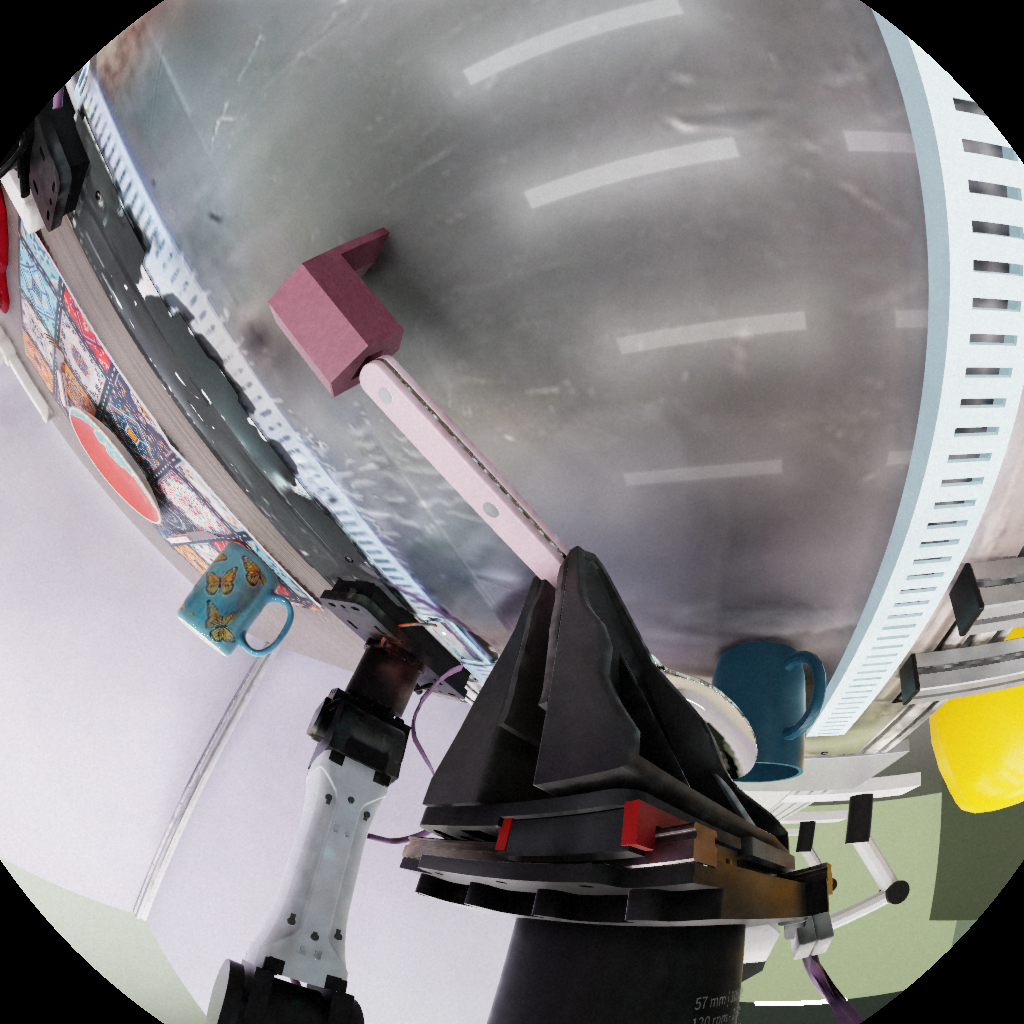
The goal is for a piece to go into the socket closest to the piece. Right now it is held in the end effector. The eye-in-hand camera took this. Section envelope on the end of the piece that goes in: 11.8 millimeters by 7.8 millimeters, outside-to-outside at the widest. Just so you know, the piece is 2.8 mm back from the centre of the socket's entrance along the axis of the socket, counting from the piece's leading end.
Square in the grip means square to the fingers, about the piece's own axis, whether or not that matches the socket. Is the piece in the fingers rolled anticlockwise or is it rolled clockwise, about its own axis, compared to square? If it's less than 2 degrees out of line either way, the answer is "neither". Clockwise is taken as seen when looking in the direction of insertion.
Anticlockwise

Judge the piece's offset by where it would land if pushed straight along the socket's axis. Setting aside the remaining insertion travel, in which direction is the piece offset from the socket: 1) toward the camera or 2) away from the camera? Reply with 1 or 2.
1

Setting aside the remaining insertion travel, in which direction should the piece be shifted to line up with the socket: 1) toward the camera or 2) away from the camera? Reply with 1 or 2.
2

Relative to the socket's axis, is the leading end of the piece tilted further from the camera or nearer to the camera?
Further

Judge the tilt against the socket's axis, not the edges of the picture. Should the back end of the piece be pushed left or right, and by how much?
Left, 3°

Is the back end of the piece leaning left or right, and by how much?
Right, 3°
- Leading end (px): (369, 364)
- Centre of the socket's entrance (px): (367, 364)
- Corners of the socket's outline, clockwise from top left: (366, 357), (385, 348), (368, 371), (350, 380)
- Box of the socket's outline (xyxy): [350, 348, 385, 380]
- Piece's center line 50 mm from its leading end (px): (481, 486)
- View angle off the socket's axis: 75 degrees
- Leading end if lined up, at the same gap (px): (372, 371)
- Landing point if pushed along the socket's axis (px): (363, 357)
